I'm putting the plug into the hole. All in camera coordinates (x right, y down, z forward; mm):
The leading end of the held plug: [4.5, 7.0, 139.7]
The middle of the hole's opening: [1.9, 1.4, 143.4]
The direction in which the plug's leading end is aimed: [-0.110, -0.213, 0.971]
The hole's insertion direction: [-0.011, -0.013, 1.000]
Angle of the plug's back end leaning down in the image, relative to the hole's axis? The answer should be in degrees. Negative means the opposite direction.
12
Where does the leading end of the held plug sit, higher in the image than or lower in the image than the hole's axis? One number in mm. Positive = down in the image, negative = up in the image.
6
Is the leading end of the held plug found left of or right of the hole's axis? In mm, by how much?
3 mm right
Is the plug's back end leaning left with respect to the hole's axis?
no
